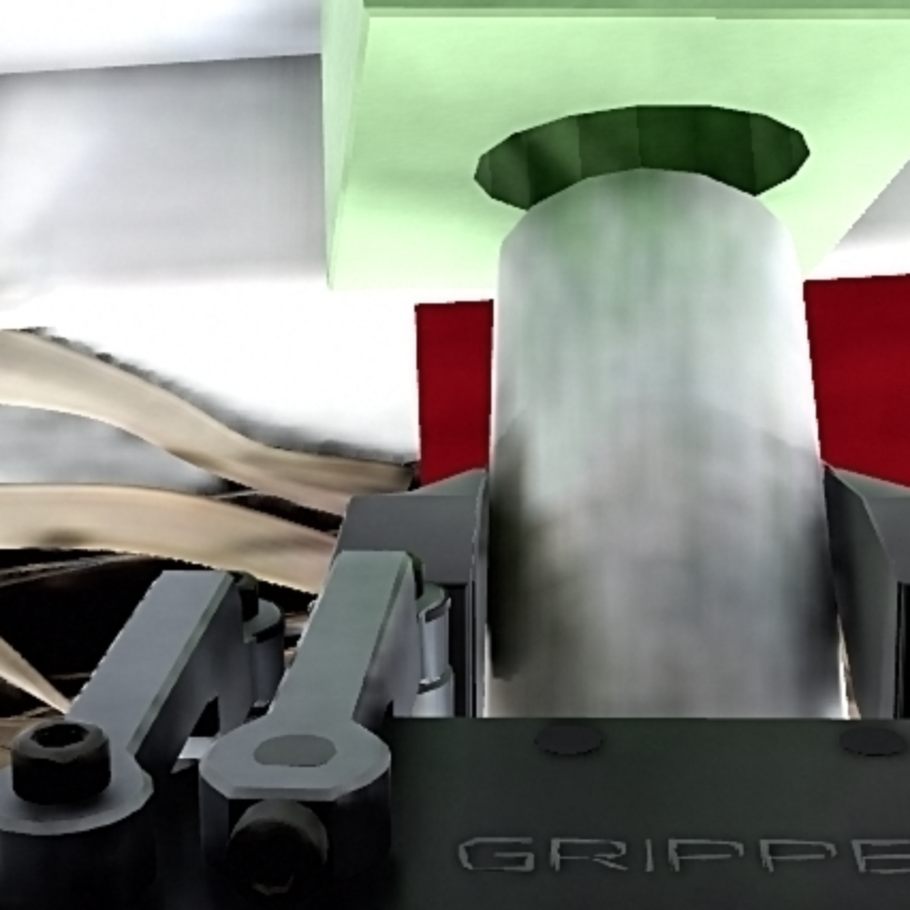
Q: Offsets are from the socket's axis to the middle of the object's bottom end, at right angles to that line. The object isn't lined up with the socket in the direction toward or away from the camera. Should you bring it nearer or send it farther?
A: Nearer

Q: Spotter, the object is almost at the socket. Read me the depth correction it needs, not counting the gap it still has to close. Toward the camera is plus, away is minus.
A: +13 mm

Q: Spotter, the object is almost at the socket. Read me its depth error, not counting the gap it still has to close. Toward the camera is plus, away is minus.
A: -13 mm

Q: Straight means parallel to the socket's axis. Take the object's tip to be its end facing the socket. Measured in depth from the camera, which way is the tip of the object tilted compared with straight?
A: Away from the camera
